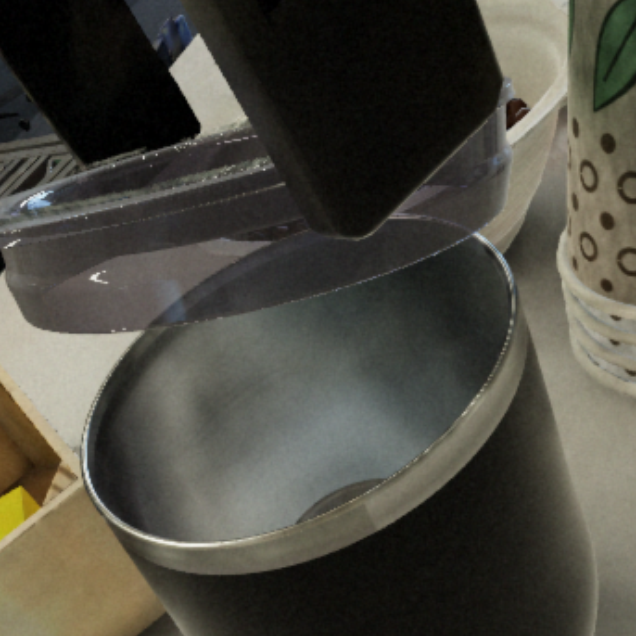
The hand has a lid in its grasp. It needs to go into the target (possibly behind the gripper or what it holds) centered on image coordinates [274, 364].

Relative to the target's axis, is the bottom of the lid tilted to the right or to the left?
left
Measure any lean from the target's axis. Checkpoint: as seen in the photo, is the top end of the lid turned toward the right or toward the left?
right
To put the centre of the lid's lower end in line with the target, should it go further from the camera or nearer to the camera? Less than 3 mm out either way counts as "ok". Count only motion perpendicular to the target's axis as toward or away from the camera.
ok
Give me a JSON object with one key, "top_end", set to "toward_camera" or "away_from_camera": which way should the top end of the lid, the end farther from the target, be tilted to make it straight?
{"top_end": "toward_camera"}
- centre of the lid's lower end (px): (249, 254)
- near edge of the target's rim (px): (338, 506)
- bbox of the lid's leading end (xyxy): [24, 189, 505, 337]
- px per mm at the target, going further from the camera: 3.3
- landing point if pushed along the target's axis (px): (294, 352)
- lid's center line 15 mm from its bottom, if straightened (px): (207, 162)
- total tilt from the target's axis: 22°
